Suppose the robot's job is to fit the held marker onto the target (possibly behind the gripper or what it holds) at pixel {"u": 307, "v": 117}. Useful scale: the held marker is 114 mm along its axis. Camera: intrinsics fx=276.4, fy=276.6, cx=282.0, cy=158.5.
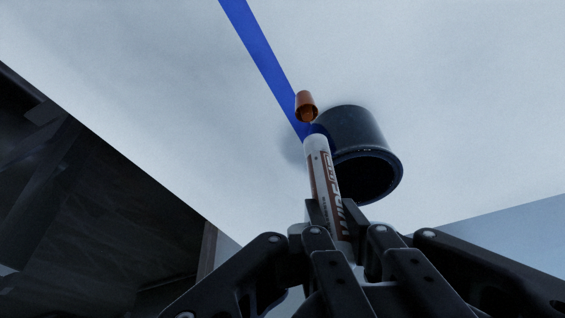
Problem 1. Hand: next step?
Tilt the held marker's back end 2° toward the camera, pivoting on its leading end. Shift the held marker 2.2 mm left and 3.9 mm toward the camera. Then guide it straight on.
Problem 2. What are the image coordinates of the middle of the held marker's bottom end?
(315, 142)
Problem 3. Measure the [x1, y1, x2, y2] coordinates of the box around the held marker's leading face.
[303, 133, 327, 150]
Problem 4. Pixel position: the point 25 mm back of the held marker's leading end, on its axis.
(320, 168)
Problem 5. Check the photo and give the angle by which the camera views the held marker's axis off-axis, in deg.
45
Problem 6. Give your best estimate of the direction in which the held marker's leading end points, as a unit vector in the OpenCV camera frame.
[-0.06, -0.74, 0.67]
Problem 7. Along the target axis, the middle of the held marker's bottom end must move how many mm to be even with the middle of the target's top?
25.4 mm
